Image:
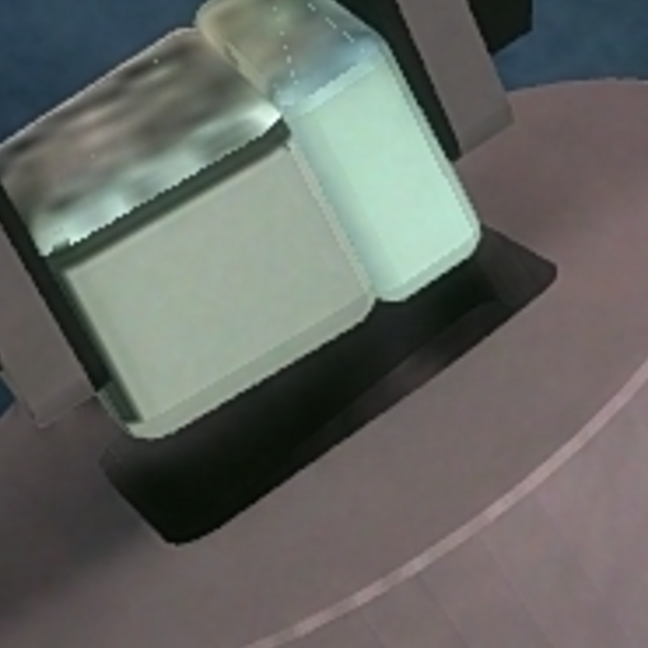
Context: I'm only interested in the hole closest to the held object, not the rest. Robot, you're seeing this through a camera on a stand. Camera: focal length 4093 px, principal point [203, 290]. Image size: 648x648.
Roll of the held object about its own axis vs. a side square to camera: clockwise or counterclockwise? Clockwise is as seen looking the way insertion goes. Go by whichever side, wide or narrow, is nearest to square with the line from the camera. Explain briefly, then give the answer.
Across its leading end, its midline runs from [106, 409] to [440, 198]
Square to the camera, that would run from [101, 400] to [447, 206]
So it's rolled about 7° counterclockwise
=> counterclockwise

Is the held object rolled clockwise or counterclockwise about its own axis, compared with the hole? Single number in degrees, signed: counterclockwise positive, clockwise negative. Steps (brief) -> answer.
Across its leading end, its midline runs from [106, 409] to [440, 198]
Matched to the hole, that would run from [110, 414] to [435, 194]
So it's rolled about 4° clockwise
=> -4

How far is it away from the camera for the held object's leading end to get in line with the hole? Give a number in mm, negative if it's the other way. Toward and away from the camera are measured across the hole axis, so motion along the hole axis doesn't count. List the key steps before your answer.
Leading end at [274, 303], hole at [314, 369]
Gap along the axis ≈ 6.8 mm
Pushed straight in, it lands at [316, 367]
Its miss has a component of 0.2 px farther from the camera
Scale that way ≈ 4.96 px/mm
Offset = 0.2 / 4.96 = 0.0 mm
=> 0.0

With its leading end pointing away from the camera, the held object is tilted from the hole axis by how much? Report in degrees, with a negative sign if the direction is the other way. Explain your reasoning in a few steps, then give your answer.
If it were straight, the held object would be seen about 67° from end-on
It's seen about 63° from end-on
Its rear end leans 67 - 63 = 4° closer to the camera, so its leading end points farther from the camera
=> +4

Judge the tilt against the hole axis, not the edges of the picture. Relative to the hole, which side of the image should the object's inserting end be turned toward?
Right
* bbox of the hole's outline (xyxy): [101, 198, 556, 539]
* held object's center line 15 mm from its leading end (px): [192, 157]
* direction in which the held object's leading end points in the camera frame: [0.44, 0.78, 0.45]
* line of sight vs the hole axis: 66°
